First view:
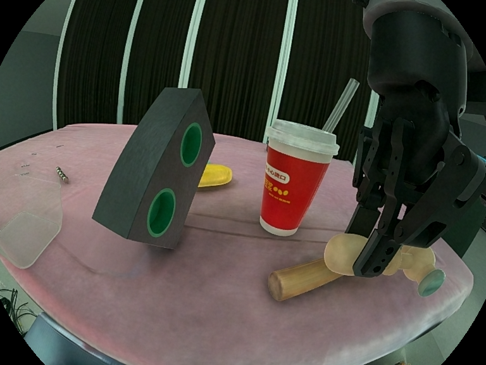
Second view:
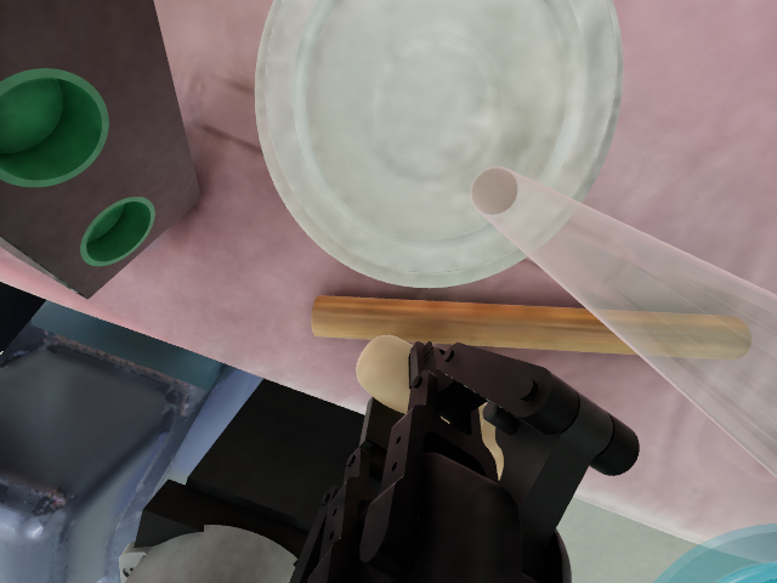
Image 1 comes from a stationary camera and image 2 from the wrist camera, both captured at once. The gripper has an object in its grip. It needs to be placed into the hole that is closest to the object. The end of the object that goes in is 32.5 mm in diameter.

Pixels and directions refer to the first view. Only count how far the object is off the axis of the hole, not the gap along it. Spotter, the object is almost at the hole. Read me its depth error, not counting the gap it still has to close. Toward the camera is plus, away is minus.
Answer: -13.2 mm

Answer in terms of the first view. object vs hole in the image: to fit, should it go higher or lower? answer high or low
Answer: low
